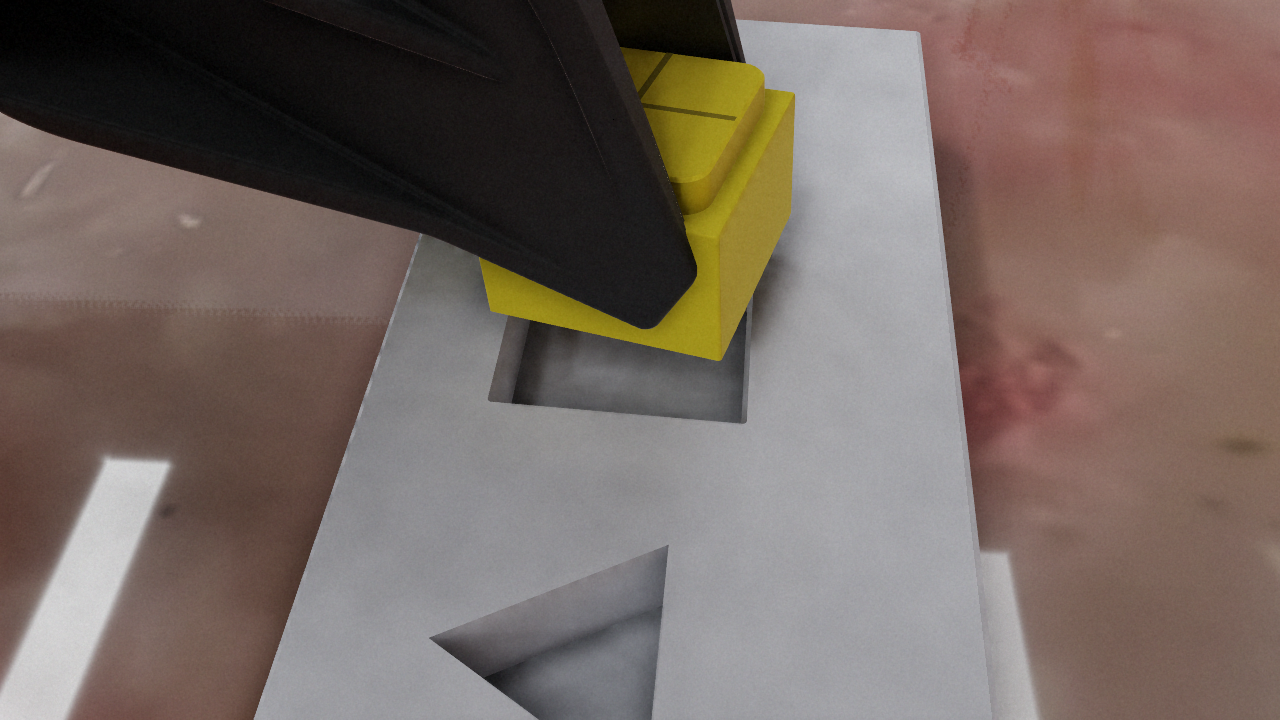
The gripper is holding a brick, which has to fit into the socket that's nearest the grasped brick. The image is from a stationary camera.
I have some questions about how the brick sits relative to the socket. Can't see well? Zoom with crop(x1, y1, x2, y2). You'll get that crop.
crop(260, 0, 840, 580)
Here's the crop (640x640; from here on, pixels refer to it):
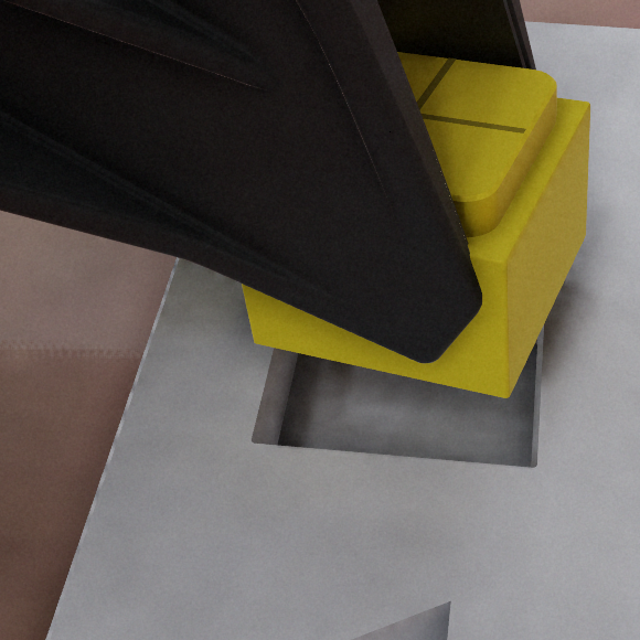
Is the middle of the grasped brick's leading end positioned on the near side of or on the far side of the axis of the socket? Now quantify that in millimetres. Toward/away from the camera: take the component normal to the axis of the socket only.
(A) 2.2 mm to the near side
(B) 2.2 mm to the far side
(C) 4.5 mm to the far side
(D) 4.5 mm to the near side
C
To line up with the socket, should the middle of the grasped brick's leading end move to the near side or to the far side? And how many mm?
Near side, 4.5 mm
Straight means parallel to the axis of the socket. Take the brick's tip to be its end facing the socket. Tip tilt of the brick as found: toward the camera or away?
As found, the tip is tilted 6° toward the camera.
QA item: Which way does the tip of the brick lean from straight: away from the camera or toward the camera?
The tip leans 6° toward the camera.
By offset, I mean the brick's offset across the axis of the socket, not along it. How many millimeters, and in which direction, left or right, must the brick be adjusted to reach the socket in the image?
2.1 mm, left
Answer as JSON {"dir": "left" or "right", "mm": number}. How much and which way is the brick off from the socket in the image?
{"dir": "right", "mm": 2.1}
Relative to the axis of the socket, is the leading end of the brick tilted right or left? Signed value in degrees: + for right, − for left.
+4
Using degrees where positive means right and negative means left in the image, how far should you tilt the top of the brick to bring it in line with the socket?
4°
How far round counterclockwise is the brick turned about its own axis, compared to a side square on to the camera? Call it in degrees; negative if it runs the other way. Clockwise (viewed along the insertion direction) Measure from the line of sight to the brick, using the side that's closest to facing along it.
-24
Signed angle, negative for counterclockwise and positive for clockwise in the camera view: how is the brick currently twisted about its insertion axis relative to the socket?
15°
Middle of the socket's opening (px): [408, 349]
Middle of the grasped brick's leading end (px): [426, 287]
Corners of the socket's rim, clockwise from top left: [298, 249], [546, 268], [537, 468], [250, 442]
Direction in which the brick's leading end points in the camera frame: [0.07, 0.72, 0.69]
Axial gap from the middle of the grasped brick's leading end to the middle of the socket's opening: 6.5 mm
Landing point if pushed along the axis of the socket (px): [425, 324]
